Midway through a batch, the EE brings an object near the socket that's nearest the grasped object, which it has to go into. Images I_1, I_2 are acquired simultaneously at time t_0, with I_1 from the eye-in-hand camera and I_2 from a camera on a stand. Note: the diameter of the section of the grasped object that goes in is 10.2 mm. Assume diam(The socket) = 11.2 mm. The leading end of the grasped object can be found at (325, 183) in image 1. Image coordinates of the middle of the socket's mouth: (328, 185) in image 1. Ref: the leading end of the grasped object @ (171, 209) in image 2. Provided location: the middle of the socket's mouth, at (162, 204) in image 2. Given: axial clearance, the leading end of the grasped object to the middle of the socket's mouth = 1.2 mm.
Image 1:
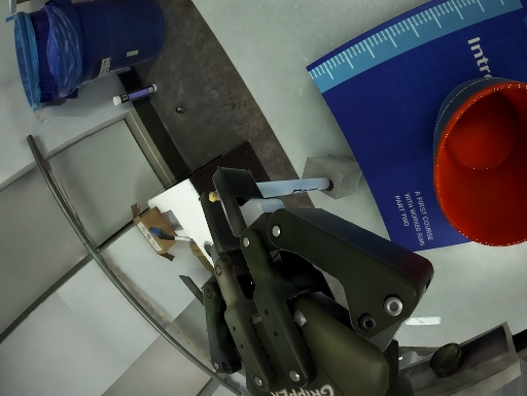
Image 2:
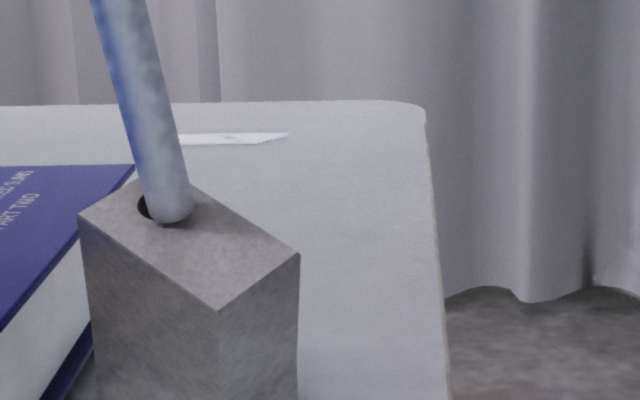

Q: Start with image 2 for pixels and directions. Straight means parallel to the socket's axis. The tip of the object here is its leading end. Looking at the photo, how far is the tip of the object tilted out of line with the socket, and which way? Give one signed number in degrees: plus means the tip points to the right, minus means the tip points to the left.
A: 8°
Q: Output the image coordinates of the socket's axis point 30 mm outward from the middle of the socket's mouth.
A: (154, 94)
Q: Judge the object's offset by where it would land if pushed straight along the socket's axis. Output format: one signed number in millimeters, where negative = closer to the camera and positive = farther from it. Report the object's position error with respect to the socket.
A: -3.2
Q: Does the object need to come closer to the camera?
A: No.
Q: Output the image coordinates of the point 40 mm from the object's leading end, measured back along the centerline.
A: (132, 60)
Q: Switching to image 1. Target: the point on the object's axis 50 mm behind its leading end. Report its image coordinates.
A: (295, 186)
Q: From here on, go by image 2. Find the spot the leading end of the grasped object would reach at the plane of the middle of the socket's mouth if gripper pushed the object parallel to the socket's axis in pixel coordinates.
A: (172, 213)
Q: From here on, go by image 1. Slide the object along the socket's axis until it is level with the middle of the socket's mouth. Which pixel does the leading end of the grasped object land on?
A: (325, 183)
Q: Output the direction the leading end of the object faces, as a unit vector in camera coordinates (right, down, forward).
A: [0.66, -0.10, 0.74]
